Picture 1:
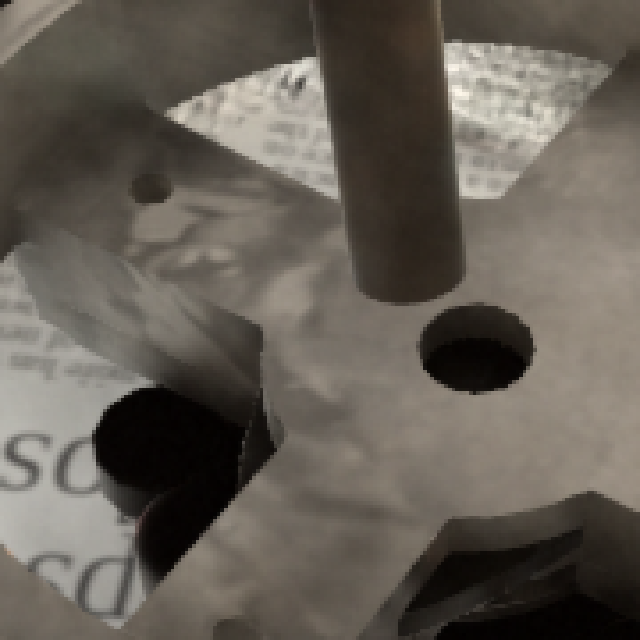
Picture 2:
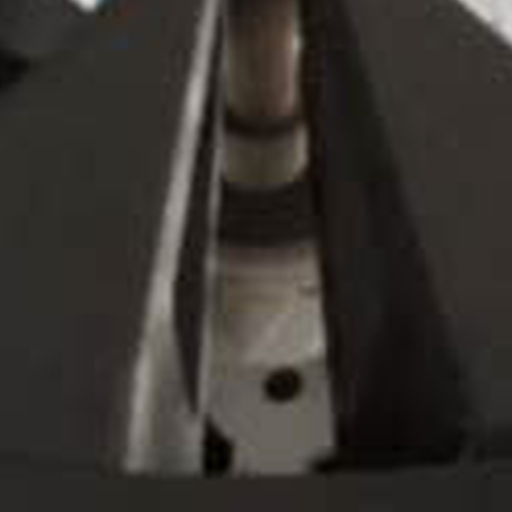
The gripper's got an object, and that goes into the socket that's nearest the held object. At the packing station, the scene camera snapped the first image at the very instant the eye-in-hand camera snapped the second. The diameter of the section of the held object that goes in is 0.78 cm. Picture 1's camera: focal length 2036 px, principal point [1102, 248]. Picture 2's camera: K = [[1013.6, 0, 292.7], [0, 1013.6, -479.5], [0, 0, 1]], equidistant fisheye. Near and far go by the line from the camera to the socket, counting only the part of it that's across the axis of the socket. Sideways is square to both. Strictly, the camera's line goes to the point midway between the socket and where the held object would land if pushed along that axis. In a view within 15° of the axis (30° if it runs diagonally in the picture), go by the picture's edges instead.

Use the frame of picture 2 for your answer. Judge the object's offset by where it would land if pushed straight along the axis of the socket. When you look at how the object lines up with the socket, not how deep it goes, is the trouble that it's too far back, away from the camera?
Yes
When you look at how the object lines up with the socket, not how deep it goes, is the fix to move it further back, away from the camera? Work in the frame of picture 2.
No
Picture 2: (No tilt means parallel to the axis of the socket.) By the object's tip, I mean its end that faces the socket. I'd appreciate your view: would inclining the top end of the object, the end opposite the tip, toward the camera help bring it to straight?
Yes
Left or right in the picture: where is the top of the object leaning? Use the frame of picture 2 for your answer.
Right
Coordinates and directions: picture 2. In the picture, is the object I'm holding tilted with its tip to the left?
Yes
